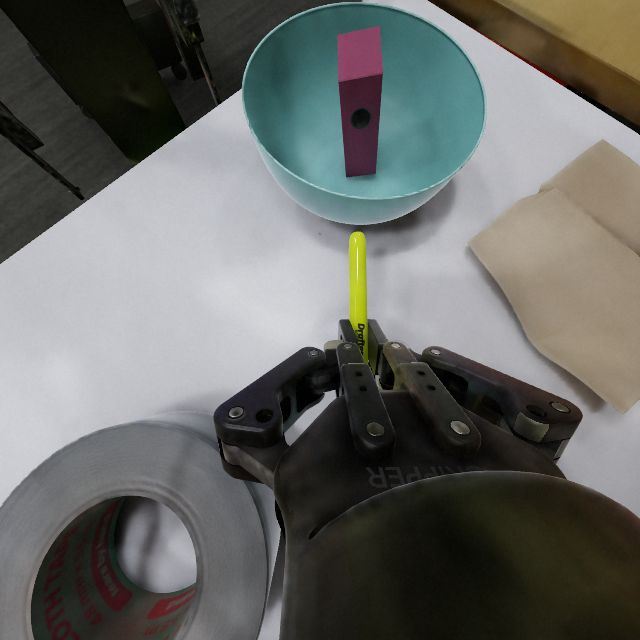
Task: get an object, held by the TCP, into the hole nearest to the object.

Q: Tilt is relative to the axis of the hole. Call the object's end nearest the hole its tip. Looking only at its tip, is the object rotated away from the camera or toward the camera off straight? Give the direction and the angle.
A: Toward the camera, 10°

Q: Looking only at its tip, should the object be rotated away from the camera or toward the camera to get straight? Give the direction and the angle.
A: Away from the camera, 10°

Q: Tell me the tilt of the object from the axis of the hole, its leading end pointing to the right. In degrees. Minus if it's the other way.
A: 1

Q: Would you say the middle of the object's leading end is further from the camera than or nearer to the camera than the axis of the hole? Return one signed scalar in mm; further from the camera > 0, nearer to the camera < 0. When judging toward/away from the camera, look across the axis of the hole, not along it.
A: 7.8

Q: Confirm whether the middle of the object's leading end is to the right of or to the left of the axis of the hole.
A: left

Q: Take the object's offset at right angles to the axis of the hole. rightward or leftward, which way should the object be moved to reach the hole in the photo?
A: rightward

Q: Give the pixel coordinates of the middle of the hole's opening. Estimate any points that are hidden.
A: (360, 118)

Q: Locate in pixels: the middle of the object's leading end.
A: (357, 233)

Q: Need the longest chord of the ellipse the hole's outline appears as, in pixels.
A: 20

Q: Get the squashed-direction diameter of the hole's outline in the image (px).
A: 17

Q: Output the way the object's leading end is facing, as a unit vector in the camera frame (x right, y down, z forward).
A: [-0.01, -1.00, 0.05]

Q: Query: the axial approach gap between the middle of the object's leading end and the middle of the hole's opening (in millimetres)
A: 87.2

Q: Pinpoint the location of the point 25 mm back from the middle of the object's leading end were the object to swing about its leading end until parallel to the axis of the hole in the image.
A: (358, 267)

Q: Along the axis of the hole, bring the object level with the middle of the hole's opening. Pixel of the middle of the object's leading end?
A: (353, 130)

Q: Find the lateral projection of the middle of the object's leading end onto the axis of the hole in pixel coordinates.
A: (365, 225)
